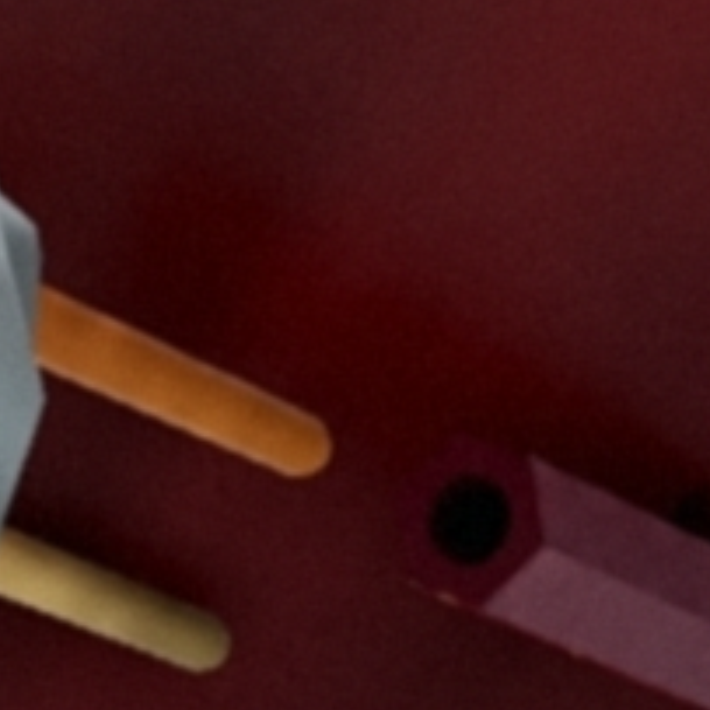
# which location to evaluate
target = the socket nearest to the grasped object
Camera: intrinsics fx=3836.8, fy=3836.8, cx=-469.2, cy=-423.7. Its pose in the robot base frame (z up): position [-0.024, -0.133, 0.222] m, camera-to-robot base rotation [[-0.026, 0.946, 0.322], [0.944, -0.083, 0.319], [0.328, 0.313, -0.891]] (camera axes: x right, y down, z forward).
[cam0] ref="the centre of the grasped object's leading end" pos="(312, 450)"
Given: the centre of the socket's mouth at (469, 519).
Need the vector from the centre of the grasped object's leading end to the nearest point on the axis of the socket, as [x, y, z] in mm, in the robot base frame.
[-0.8, 2.1, 6.2]
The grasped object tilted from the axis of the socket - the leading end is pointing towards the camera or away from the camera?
towards
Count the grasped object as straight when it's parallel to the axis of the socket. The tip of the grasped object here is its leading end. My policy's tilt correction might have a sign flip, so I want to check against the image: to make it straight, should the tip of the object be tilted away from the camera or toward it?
The tip should be tilted away from the camera.
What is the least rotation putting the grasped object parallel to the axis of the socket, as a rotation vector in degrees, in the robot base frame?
[-4, 2, -1]
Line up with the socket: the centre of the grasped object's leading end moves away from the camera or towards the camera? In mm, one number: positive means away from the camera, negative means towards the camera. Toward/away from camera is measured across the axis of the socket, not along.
-7
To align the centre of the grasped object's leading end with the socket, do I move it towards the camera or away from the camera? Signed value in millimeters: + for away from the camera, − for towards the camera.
-7
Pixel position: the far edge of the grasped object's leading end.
(290, 440)
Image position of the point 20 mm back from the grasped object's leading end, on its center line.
(124, 363)
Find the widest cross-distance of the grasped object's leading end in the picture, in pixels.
62 px
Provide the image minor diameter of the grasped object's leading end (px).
48 px
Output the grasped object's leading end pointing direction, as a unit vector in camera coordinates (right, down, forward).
[0.73, 0.41, 0.55]
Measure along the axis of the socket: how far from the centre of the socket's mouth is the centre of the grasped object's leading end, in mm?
10 mm
